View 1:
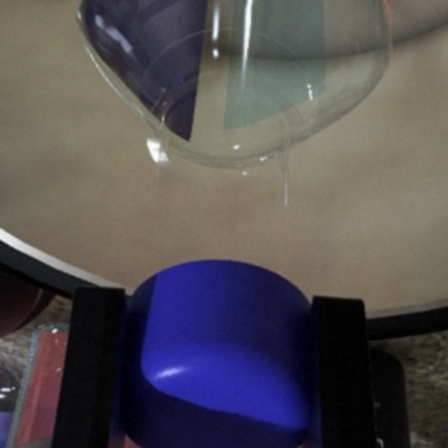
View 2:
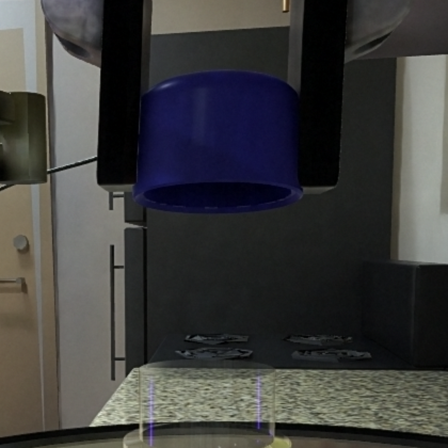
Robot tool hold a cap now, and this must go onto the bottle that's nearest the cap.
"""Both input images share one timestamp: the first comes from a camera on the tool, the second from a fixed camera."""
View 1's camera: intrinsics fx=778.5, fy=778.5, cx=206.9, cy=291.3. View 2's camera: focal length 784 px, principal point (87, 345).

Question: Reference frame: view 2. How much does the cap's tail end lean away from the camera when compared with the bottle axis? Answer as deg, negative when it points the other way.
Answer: 7.6
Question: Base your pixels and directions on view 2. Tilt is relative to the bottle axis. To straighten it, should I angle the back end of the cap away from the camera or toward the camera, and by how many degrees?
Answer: Toward the camera, 7.6 degrees
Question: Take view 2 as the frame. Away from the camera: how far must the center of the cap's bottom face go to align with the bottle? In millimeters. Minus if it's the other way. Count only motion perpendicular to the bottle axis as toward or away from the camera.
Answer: -2.0
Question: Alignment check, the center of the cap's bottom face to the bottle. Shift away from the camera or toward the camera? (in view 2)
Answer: Toward
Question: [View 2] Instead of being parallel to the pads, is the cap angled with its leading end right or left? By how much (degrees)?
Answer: Right, 1.3°
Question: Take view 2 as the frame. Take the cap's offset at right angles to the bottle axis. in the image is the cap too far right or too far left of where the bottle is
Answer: too far right
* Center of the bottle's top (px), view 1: (221, 191)
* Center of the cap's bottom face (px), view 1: (219, 326)
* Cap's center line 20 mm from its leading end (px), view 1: (213, 430)
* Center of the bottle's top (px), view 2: (206, 368)
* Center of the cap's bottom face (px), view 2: (216, 199)
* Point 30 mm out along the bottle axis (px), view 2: (206, 207)
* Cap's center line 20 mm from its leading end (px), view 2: (217, 92)
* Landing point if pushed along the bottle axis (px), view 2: (215, 367)
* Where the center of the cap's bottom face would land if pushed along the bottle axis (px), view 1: (230, 185)
